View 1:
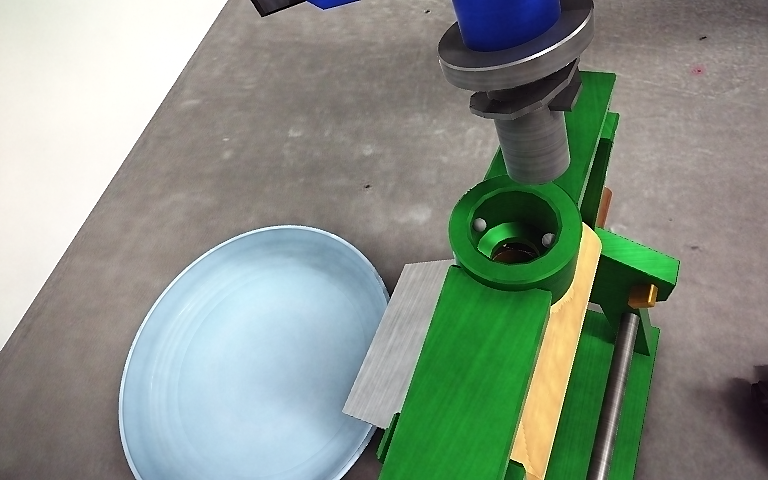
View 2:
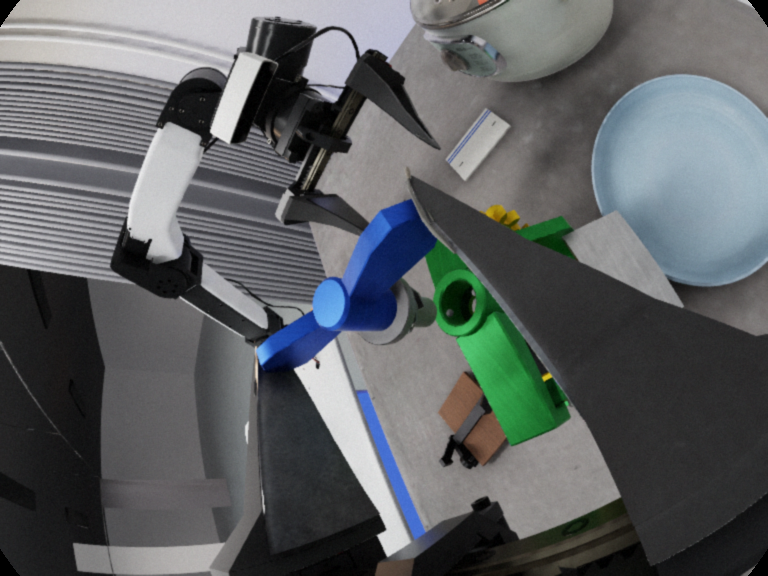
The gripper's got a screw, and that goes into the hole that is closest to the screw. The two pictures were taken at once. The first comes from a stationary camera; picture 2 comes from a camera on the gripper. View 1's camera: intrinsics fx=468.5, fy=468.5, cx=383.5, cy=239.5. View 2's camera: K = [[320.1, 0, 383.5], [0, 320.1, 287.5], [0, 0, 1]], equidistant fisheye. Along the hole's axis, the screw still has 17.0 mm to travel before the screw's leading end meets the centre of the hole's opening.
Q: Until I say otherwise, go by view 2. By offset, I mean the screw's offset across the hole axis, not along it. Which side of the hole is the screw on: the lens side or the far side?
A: the far side
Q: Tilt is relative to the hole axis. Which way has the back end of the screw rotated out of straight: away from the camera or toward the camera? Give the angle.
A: Toward the camera, 14°
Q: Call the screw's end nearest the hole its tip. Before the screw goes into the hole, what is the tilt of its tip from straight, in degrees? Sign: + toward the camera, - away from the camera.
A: -14°
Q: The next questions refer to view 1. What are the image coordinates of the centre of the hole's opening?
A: [513, 224]
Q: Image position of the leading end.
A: [538, 169]
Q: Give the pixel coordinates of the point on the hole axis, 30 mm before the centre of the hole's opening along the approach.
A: [507, 136]
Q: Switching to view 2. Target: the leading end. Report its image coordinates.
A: [425, 312]
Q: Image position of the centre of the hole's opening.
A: [456, 302]
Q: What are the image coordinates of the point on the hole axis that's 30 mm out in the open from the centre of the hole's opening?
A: [405, 295]
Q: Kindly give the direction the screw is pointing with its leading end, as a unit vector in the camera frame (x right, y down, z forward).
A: [0.61, 0.11, 0.78]
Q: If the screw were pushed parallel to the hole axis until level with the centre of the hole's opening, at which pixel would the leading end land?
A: [452, 315]
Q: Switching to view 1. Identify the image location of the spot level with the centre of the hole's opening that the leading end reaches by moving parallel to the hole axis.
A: [537, 215]
